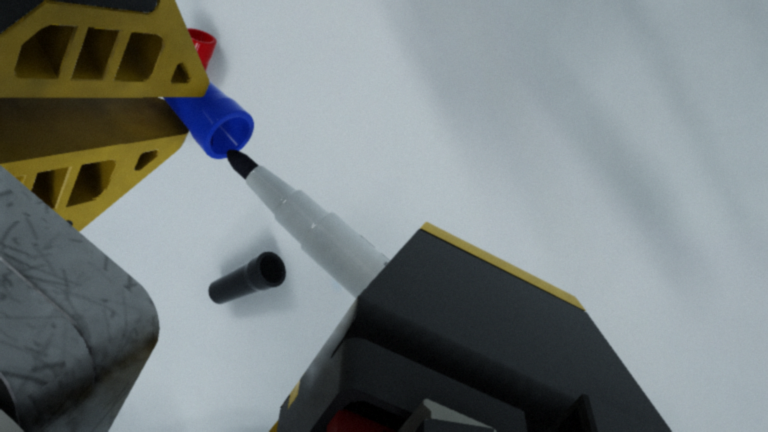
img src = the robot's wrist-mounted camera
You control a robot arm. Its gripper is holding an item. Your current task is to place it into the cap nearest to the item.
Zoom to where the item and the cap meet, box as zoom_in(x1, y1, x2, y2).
zoom_in(170, 100, 320, 250)
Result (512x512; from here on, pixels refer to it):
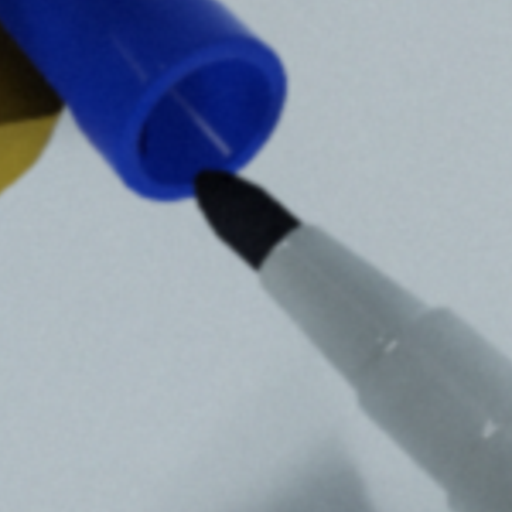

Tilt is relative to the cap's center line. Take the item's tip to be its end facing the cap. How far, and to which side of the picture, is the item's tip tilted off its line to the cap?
5° to the left

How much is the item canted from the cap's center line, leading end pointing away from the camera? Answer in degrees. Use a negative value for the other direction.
-14

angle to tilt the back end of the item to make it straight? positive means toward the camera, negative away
+14°
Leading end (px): (198, 175)
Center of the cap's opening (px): (205, 123)
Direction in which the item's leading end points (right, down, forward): [-0.74, -0.64, 0.21]
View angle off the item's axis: 67°
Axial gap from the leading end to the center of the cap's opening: 2.8 mm
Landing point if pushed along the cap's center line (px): (176, 151)
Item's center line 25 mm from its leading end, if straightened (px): (412, 403)
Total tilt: 15°
